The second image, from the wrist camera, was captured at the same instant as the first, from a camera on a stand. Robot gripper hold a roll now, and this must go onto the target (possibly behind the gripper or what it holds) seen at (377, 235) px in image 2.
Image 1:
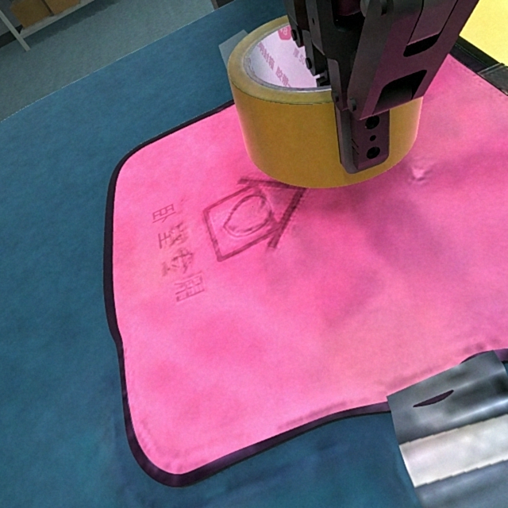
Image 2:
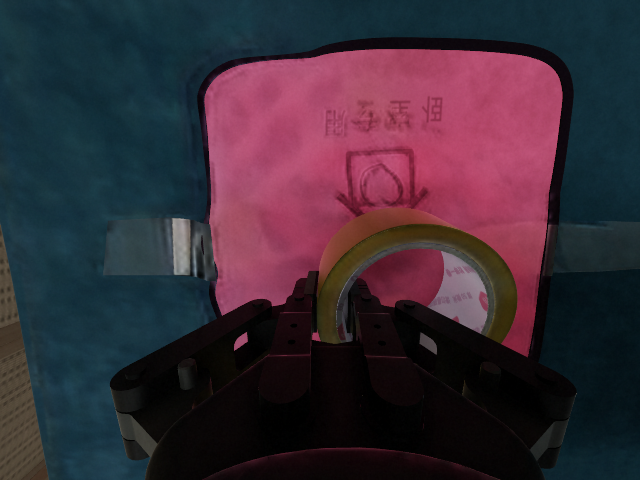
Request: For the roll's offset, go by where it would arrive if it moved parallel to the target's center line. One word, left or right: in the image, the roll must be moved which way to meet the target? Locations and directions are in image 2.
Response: left
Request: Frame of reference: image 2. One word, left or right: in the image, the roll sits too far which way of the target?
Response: right
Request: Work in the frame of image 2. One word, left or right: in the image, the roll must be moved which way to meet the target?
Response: left
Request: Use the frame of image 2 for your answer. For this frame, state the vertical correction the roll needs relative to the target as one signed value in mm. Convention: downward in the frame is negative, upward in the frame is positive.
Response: +24.2 mm
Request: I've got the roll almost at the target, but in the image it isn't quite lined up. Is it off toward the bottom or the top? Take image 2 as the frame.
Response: bottom
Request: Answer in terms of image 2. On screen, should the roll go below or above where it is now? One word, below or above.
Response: above
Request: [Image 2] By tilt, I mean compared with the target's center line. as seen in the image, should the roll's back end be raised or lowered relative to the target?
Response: it should be raised.
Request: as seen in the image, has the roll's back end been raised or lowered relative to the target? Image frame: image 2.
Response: it's been lowered.
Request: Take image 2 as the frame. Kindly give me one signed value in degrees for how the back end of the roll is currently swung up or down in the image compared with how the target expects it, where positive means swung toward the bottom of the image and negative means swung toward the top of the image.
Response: +9°
